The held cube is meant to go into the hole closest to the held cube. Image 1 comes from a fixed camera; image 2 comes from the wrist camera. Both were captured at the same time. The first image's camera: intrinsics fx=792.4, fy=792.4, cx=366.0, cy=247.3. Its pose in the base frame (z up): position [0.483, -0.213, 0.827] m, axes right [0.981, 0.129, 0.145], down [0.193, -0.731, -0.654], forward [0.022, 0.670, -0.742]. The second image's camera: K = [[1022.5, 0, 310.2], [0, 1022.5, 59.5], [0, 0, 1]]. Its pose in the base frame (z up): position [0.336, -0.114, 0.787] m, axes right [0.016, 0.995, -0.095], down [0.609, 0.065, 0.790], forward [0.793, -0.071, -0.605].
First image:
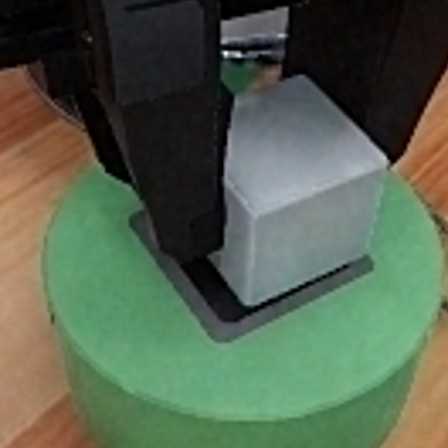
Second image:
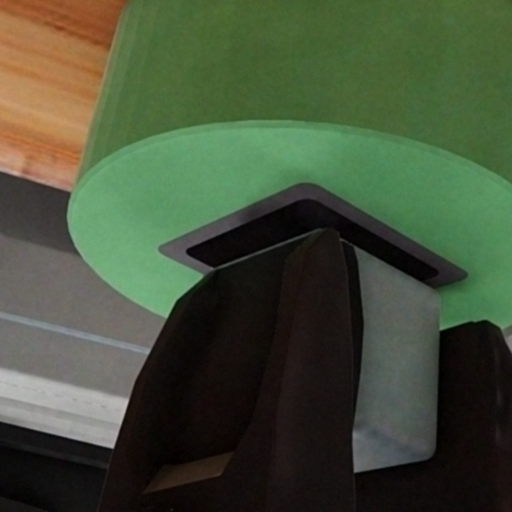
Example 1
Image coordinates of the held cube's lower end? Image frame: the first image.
(271, 235)

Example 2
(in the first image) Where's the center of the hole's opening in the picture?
(251, 242)

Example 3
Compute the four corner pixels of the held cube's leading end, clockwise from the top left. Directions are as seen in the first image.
(172, 213), (292, 169), (369, 257), (245, 314)

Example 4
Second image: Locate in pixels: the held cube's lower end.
(321, 279)

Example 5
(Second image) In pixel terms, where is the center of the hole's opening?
(311, 262)

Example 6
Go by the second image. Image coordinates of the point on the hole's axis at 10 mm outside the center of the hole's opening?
(304, 330)

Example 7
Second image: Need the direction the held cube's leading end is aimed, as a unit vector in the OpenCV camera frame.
[0.09, -0.80, 0.59]

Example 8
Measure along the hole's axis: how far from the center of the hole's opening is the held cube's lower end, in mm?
1.0 mm

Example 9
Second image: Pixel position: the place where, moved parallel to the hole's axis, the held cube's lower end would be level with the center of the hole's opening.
(321, 273)

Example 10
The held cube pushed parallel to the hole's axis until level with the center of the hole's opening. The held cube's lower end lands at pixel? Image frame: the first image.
(271, 239)

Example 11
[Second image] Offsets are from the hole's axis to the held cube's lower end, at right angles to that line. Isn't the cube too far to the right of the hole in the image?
Yes

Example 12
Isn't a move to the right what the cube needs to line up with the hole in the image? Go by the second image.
No

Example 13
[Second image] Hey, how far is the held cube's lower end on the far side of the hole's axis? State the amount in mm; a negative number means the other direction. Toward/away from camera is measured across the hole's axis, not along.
3.0

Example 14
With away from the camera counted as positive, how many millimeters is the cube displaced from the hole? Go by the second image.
3.0 mm

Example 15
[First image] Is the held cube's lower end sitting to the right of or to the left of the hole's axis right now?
Right

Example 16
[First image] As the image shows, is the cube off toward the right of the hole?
Yes

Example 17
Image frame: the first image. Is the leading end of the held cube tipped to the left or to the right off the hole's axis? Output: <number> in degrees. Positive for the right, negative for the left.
-1
